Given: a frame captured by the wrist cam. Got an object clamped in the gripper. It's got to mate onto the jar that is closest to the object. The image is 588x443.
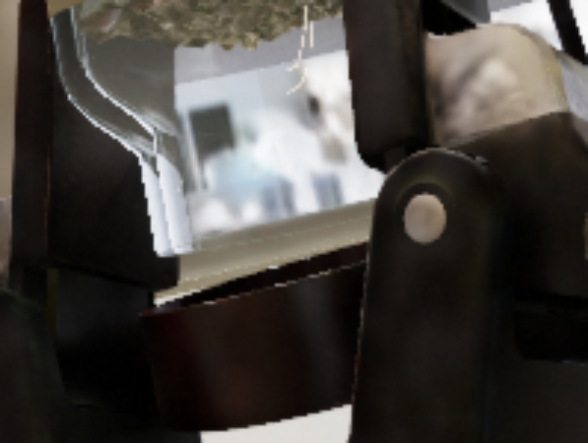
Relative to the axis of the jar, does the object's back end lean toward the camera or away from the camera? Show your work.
If it were straight, the object would be seen about 89° from end-on
It's seen about 93° from end-on
Its back end leans 93 - 89 = 4° away from the camera, so its leading end points toward the camera
Final answer: away
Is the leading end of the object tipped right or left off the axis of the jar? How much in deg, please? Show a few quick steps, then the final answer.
Leading end at (325, 261)
10 mm back along its center line: (348, 348)
If it were straight, that would be at (344, 350)
The difference has a component of 4.7 px right
At about 8.81 px/mm, that's 4.7 / 8.81 = 0.5 mm
Its back end leans asin(0.5 / 10) = 3° that way, so its leading end points left
Final answer: 3° left
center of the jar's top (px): (318, 220)
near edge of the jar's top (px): (316, 211)
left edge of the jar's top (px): (157, 256)
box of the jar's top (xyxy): [156, 184, 478, 255]
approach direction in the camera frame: [-0.21, -0.94, 0.27]
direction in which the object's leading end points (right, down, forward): [-0.26, -0.94, 0.20]
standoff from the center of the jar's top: 4.7 mm
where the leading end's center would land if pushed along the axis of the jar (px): (316, 220)
